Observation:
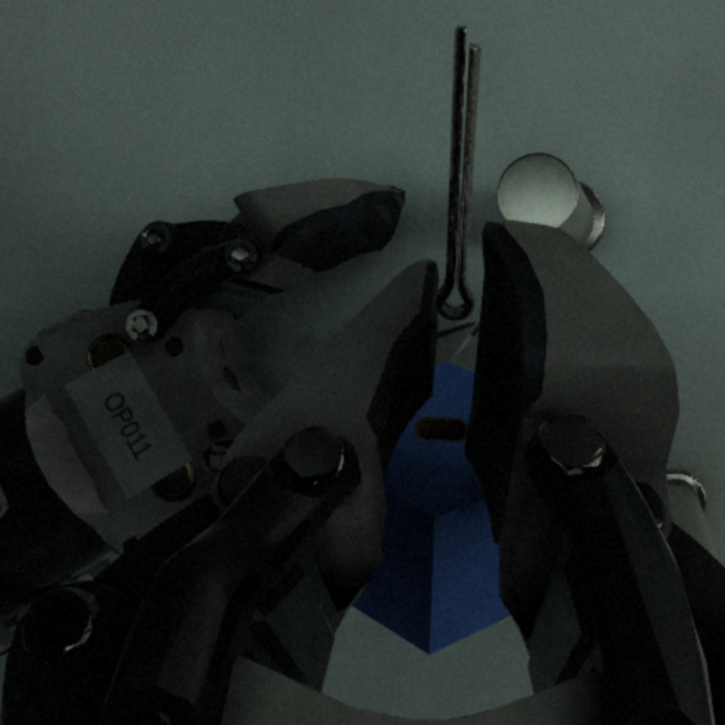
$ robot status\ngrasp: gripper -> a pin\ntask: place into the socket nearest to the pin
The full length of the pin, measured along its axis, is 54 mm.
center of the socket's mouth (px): [442, 429]
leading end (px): [454, 318]
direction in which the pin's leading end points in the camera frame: [-0.06, 0.79, 0.60]
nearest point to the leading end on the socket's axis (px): [447, 310]
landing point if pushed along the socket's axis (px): [448, 438]
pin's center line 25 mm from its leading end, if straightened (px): [460, 199]
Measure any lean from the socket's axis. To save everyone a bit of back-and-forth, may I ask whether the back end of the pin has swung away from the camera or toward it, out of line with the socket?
Toward
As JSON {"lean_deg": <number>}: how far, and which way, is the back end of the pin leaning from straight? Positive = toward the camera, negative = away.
{"lean_deg": 4}
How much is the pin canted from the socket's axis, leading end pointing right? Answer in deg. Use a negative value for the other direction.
0
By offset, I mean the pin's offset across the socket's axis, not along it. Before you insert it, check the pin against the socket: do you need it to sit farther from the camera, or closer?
Farther
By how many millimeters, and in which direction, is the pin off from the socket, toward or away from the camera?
3.0 mm toward the camera
